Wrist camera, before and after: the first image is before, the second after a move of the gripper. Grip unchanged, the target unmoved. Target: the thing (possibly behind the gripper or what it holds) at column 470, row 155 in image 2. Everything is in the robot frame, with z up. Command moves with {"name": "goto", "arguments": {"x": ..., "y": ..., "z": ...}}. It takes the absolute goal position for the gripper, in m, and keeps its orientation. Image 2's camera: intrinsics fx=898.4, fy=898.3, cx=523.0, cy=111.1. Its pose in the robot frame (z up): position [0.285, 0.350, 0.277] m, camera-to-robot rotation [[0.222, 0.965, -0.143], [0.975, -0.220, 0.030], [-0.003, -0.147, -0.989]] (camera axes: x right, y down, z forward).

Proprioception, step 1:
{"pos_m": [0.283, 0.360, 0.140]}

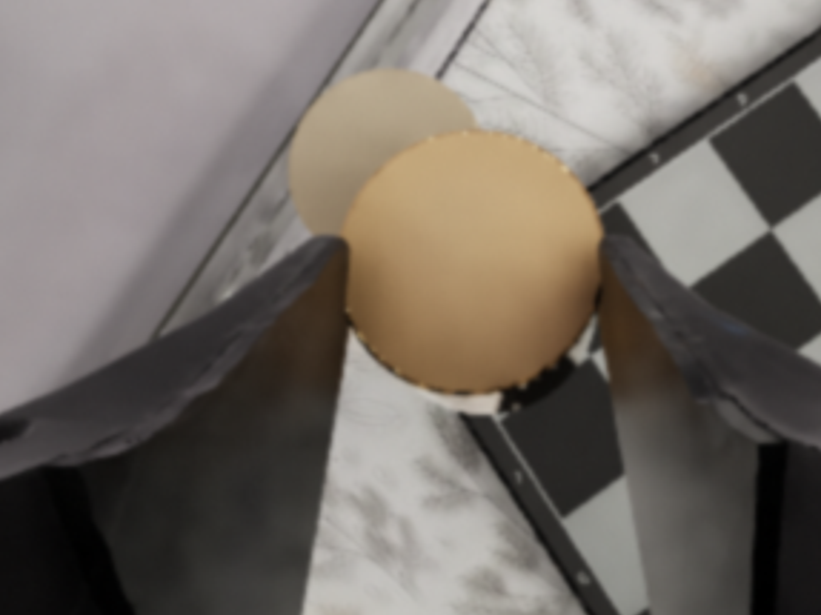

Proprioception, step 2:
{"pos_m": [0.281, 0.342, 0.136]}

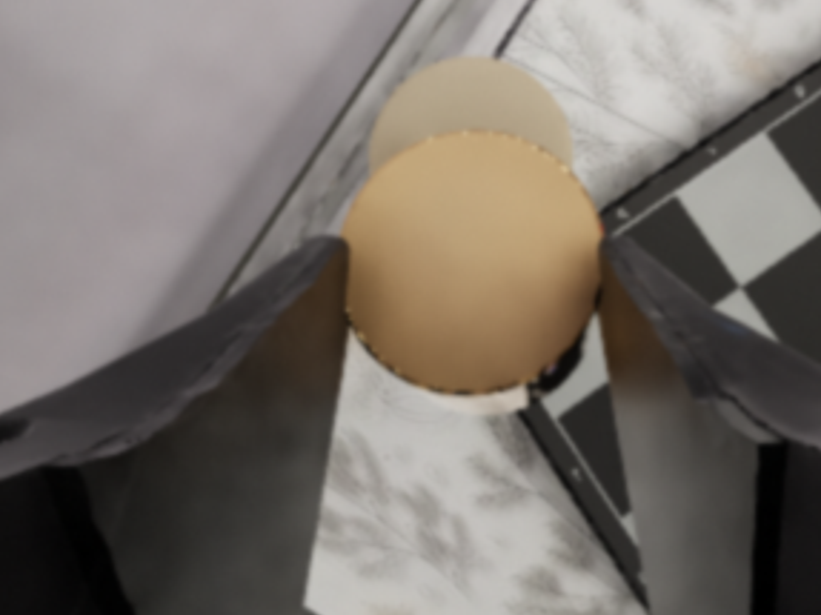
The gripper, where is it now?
[0.281, 0.342, 0.136]

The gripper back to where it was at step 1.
{"name": "goto", "arguments": {"x": 0.283, "y": 0.360, "z": 0.140}}
